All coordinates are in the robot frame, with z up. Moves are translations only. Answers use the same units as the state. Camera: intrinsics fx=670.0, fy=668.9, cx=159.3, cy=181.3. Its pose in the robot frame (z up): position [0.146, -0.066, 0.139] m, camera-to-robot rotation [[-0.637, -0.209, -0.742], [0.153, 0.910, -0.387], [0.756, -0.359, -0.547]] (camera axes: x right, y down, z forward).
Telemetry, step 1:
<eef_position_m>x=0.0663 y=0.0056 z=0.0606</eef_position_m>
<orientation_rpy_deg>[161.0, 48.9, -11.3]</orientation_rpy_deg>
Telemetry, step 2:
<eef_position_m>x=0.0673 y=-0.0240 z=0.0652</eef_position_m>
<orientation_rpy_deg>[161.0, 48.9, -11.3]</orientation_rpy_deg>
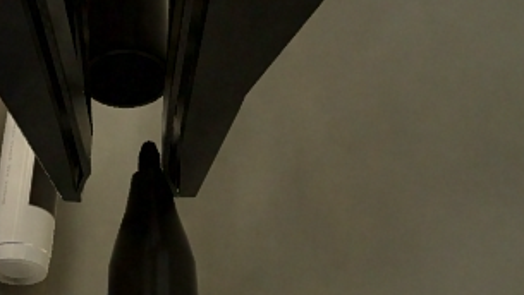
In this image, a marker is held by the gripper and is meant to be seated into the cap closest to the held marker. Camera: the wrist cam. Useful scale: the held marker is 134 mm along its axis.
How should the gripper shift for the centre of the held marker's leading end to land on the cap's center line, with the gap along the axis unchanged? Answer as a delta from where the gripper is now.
x=0.0050 y=-0.0010 z=-0.0011
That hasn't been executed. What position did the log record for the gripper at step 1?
x=0.0663 y=0.0056 z=0.0606
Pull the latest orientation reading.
[161.0, 48.9, -11.3]
